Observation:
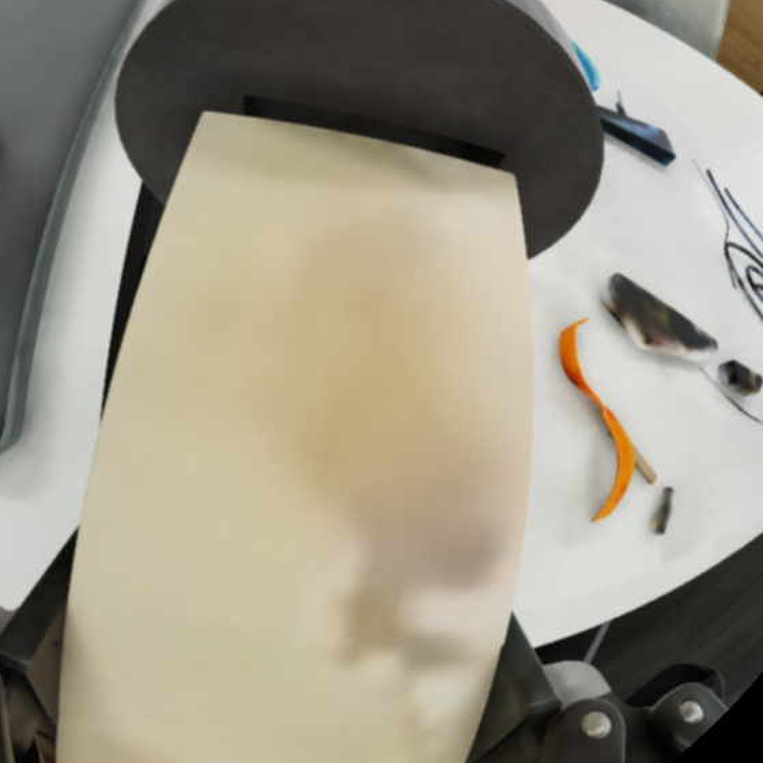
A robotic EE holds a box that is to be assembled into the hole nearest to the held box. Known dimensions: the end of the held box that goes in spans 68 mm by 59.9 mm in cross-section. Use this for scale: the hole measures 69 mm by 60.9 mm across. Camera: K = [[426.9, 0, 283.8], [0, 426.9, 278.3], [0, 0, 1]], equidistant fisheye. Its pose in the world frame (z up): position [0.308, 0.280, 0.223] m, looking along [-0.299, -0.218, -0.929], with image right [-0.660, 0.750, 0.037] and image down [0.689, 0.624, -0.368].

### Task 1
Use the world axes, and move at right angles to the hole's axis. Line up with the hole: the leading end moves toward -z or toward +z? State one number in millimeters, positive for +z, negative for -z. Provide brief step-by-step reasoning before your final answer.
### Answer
Move to the right ≈ 1.4 mm, along [-0.50, 0.86, 0.08]
Move further from the camera ≈ 7.8 mm, along [-0.04, 0.07, -1.00]
z: 1.4 × 0.08 + 7.8 × -1.0 = -7.7 mm
=> -7.7
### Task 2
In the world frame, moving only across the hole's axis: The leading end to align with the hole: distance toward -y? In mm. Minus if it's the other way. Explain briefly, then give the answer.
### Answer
Move to the right ≈ 1.4 mm, along [-0.50, 0.86, 0.08]
Move further from the camera ≈ 7.8 mm, along [-0.04, 0.07, -1.00]
y: 1.4 × 0.86 + 7.8 × 0.07 = 1.8 mm
=> -1.8
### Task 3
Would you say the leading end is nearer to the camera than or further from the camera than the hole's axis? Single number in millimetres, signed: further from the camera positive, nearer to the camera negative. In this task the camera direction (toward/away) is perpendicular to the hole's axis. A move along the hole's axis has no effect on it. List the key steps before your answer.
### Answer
Leading end at [341, 213], hole at [350, 189]
Gap along the axis ≈ 13.7 mm
Pushed straight in, it lands at [348, 172]
Its miss has a component of 16.1 px nearer to the camera
Scale that way ≈ 2.07 px/mm
Offset = 16.1 / 2.07 = 7.8 mm
=> -7.8
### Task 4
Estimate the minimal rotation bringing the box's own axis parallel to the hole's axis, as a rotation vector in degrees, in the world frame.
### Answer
[-1, 2, -2]
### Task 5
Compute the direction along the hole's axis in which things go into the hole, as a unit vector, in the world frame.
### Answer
[-0.87, -0.50, 0.00]
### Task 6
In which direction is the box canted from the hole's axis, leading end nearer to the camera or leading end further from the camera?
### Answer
further
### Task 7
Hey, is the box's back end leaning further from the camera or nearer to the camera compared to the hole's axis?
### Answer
nearer
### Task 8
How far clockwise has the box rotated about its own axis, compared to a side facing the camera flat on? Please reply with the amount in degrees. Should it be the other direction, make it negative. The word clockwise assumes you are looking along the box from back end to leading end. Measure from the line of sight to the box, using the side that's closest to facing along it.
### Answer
6
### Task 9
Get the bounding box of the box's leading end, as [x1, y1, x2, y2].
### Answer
[202, 109, 515, 283]
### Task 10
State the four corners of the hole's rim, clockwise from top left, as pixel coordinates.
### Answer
[227, 92], [506, 154], [428, 256], [240, 218]
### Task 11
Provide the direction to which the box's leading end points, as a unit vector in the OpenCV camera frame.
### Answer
[0.17, -0.90, 0.41]
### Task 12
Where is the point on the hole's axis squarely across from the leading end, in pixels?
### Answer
[344, 229]
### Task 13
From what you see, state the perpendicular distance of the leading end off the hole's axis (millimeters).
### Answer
7.9 mm
